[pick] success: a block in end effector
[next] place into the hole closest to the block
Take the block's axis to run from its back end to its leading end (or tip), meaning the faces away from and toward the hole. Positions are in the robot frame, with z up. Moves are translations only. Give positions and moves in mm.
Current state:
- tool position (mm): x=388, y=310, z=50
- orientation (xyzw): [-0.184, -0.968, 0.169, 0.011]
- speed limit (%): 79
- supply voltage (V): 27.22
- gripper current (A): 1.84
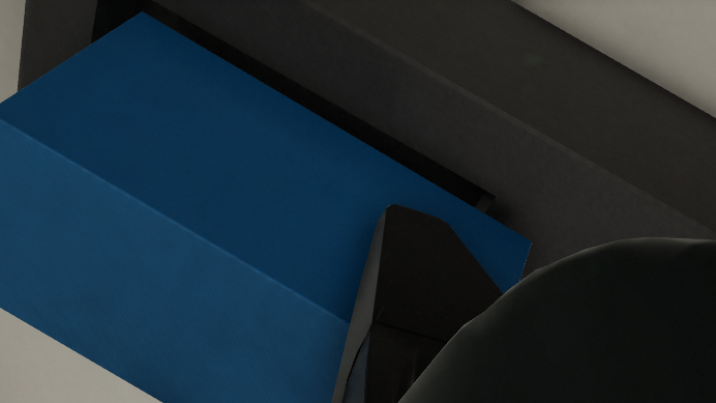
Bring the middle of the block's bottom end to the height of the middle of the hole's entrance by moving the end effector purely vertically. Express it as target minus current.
x=0, y=0, z=-6
